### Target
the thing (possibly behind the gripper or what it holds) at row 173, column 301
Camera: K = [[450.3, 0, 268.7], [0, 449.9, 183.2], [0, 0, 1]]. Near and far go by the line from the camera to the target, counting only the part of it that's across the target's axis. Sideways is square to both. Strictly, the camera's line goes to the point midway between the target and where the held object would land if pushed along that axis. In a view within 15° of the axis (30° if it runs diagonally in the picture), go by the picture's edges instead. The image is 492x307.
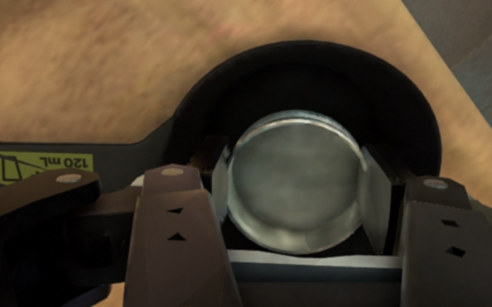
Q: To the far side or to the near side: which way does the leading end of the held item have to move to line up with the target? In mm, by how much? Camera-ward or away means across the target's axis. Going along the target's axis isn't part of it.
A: Far side, 2 mm
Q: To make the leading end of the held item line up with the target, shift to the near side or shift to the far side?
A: Far side
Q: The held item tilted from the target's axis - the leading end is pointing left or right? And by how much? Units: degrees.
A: Right, 10 degrees
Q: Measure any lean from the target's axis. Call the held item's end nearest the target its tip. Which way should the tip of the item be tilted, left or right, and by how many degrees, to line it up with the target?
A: Left, 10 degrees
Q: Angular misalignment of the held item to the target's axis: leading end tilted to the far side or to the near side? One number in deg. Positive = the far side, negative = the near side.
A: -4
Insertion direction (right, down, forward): [-0.07, -0.33, 0.94]
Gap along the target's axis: 4 mm
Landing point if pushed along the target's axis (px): (294, 169)
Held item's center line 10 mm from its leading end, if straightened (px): (301, 183)
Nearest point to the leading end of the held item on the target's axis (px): (303, 177)
